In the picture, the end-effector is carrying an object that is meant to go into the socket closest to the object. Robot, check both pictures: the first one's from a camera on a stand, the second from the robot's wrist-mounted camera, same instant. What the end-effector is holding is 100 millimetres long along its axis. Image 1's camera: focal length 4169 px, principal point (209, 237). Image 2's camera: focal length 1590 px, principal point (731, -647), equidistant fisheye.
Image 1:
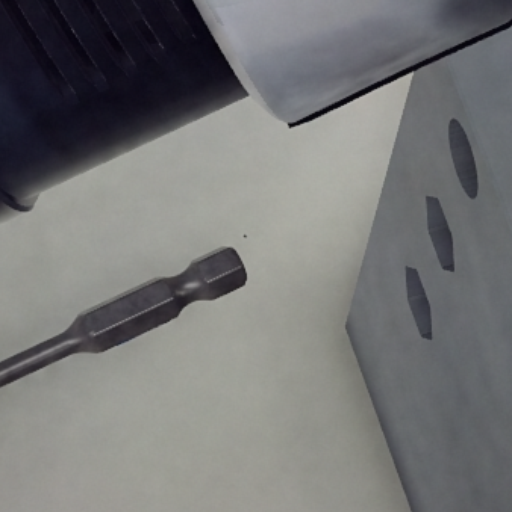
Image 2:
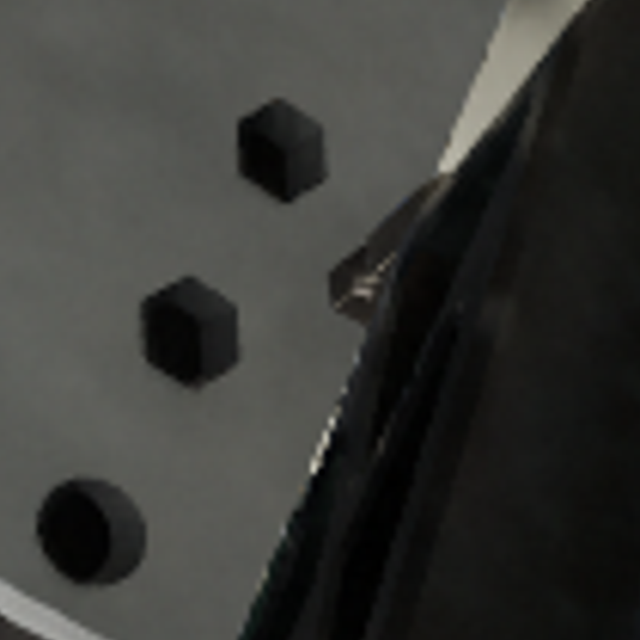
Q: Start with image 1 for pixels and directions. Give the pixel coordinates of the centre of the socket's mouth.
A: (440, 233)
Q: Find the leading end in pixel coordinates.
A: (239, 263)
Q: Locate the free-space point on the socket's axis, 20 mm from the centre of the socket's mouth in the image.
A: (314, 267)
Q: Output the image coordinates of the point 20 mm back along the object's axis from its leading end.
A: (120, 318)
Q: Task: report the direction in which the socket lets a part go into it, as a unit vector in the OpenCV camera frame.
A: [0.95, -0.25, 0.19]
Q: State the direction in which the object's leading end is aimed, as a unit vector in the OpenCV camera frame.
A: [0.89, -0.41, 0.21]
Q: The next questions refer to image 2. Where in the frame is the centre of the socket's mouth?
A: (191, 332)
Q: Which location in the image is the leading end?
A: (356, 294)
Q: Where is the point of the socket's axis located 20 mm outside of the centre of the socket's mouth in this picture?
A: (266, 304)
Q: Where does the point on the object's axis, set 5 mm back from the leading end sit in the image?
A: (374, 279)
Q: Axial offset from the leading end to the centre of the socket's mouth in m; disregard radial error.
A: 0.0302 m
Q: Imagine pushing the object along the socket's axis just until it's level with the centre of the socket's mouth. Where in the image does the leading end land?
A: (232, 338)
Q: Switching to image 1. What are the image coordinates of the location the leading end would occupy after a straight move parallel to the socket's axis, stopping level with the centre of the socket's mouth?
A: (428, 213)
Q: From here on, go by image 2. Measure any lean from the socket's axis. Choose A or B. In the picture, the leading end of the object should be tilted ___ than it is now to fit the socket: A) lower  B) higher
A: B
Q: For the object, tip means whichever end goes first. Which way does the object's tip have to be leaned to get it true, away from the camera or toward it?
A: Toward
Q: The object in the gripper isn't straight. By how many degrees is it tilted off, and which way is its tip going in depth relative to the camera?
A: 4°, tip away from the camera
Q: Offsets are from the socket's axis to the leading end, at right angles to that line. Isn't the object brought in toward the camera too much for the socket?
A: No
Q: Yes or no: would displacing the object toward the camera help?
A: Yes
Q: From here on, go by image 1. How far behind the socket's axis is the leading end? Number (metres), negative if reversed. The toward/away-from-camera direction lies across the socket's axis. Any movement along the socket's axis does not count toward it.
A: 0.0036
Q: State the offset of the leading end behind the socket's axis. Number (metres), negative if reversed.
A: 0.0036
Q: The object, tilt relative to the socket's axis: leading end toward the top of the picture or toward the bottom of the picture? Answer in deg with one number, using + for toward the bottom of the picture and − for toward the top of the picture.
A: -10
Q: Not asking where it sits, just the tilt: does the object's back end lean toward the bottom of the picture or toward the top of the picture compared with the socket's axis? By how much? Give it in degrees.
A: 10° down
